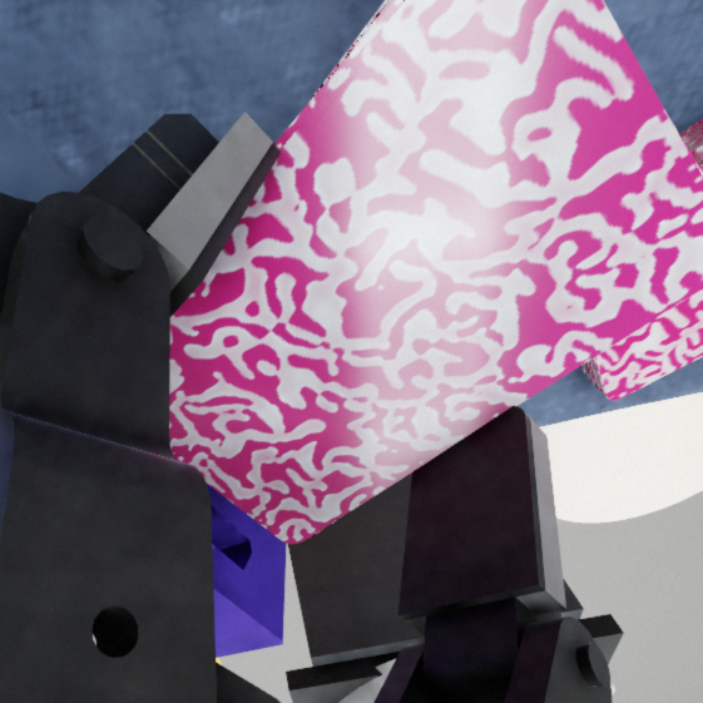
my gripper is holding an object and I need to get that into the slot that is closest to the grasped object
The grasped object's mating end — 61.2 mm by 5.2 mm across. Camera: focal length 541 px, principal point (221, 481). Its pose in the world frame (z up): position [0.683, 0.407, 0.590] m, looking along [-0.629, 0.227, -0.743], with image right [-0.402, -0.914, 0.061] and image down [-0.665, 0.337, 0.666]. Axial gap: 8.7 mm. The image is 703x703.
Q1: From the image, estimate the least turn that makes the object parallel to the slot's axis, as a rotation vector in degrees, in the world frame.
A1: [-7, -4, -13]

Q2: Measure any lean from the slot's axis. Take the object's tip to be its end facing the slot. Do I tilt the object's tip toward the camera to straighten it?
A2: Yes.

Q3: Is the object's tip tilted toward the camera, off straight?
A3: No.

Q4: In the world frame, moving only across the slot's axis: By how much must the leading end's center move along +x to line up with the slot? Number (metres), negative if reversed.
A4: 0.0000

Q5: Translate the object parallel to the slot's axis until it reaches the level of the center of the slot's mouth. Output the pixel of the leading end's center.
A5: (166, 484)

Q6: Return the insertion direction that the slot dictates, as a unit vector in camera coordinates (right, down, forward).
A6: [-0.80, 0.32, 0.51]

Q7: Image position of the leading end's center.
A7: (197, 471)

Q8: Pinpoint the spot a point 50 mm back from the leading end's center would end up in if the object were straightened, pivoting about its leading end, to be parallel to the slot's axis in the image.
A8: (433, 370)

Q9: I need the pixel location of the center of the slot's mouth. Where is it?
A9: (166, 484)

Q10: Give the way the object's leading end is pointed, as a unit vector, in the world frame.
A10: [-0.44, 0.89, -0.08]

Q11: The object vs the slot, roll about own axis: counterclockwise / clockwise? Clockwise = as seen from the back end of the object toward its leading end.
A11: clockwise

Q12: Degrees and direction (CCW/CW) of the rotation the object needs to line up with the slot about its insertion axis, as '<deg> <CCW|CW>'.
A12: 8 CCW

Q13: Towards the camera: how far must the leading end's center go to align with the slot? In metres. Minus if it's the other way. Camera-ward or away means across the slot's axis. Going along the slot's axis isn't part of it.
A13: +0.0001

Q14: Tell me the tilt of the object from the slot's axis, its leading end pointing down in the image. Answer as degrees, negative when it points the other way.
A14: +15

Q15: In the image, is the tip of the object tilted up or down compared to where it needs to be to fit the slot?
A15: down

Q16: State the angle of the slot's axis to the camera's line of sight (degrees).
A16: 54 degrees
